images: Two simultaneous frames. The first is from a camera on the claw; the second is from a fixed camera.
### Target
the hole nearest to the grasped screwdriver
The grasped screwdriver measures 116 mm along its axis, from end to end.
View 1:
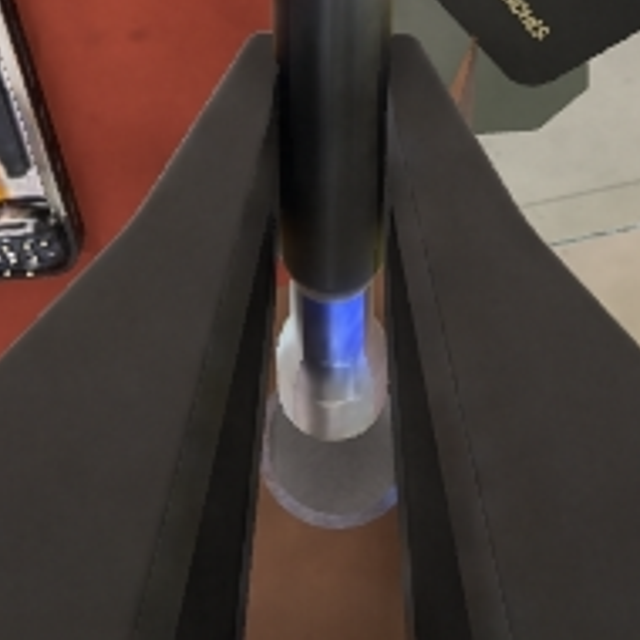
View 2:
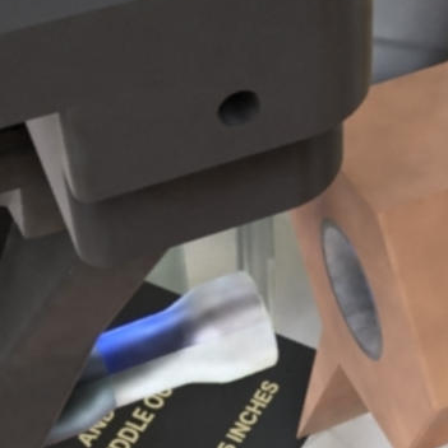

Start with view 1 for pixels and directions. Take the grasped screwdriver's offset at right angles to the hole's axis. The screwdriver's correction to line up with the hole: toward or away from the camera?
Away
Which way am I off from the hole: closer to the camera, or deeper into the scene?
Closer to the camera.
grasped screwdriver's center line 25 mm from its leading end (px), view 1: (332,230)
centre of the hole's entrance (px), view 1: (337,437)
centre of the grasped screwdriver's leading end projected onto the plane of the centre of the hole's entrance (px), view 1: (332,454)
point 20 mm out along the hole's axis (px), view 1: (337,325)
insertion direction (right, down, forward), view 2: [0.89, -0.29, 0.34]
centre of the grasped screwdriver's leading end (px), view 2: (260,316)
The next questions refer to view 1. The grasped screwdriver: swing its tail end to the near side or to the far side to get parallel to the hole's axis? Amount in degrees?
0 degrees
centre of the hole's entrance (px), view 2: (350,289)
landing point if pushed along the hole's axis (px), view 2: (351,282)
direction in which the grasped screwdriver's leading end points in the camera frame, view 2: [0.89, -0.29, 0.34]
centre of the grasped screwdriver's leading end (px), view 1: (332,386)
